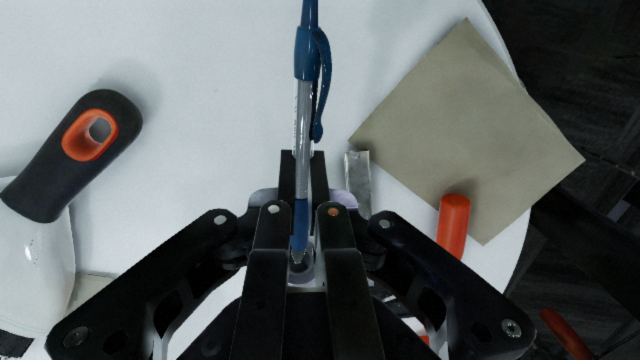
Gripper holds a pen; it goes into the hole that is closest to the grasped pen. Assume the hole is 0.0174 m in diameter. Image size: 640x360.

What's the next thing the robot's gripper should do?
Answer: Swing the pen's tail end 13.7 deg towards the camera, pivoting on its leading end. Move the pen 7.8 mm away from the camera. Then slide it straight in.
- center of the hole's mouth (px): [297, 260]
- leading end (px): [297, 261]
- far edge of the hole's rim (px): [298, 248]
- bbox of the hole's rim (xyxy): [284, 248, 310, 272]
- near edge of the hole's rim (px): [297, 272]
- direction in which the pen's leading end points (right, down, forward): [-0.08, 0.79, 0.60]
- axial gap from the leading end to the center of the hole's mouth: 15.6 mm
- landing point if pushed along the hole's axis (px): [296, 271]
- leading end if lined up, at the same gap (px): [298, 249]
